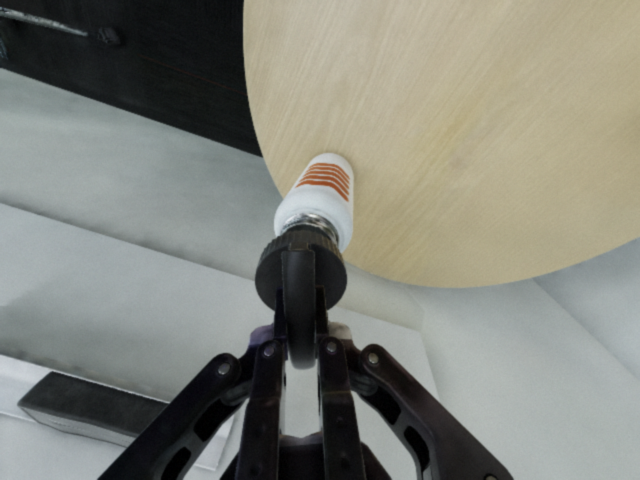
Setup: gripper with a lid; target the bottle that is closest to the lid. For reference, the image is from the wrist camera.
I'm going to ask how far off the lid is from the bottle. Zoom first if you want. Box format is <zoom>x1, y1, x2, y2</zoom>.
<zoom>240, 190, 460, 410</zoom>
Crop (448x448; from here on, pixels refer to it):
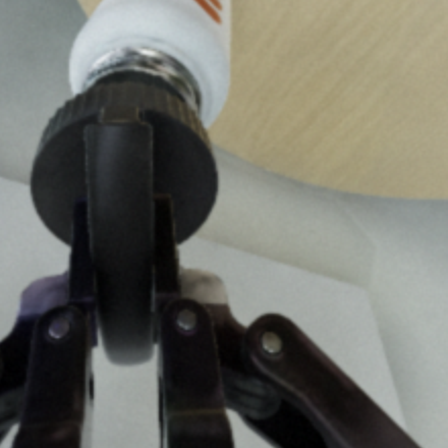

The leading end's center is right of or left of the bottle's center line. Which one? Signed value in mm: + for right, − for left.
1.5

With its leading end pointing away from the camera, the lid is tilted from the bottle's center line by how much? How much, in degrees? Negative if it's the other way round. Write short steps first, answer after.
Leading end at [126, 159]
50 mm back along its center line: [125, 252]
If it were straight, that would be at [93, 265]
The difference has a component of 18.0 px toward the camera
At about 2.04 px/mm, that's 18.0 / 2.04 = 8.8 mm
Its back end leans asin(8.8 / 50) = 10° that way, so its leading end points away from the camera
=> 10

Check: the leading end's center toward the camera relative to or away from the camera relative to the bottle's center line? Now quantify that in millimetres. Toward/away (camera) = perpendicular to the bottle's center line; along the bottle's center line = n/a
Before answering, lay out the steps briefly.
Leading end at [126, 159], bottle at [135, 118]
Gap along the axis ≈ 40.4 mm
Pushed straight on, it lands at [143, 104]
Its miss has a component of 15.8 px toward the camera
Scale that way ≈ 1.67 px/mm
Offset = 15.8 / 1.67 = 9.5 mm
=> Toward, 9.5 mm

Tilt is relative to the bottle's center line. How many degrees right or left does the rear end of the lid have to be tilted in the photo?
9° left.

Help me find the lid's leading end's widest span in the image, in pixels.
172 px

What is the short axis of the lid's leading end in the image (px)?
145 px

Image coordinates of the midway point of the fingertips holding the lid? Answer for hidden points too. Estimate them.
[124, 215]

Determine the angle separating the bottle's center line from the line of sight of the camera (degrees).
37°

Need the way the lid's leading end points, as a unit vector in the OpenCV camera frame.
[-0.07, -0.44, 0.90]
